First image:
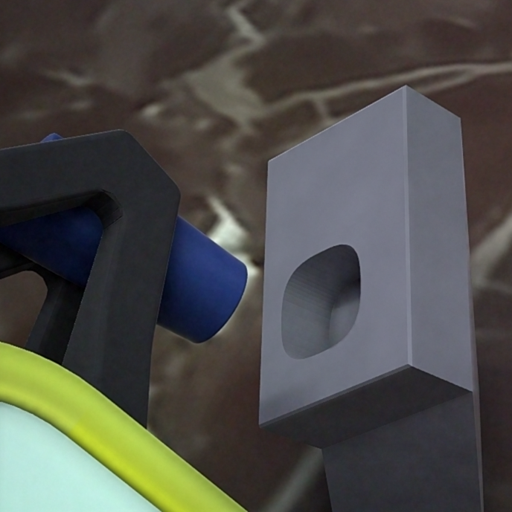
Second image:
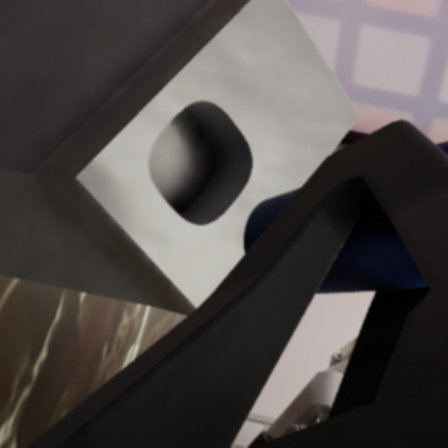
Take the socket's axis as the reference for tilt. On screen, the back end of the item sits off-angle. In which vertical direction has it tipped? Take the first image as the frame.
Up

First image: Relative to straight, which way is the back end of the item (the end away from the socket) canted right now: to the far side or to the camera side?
Far side

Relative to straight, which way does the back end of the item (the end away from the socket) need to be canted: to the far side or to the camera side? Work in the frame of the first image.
Camera side

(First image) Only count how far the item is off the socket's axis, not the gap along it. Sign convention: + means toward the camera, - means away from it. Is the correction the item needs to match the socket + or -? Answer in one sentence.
The correction is -.

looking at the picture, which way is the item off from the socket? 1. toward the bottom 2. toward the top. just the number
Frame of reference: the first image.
1

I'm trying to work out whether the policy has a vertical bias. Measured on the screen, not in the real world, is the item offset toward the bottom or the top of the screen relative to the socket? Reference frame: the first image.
Bottom

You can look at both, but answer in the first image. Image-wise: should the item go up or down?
Up
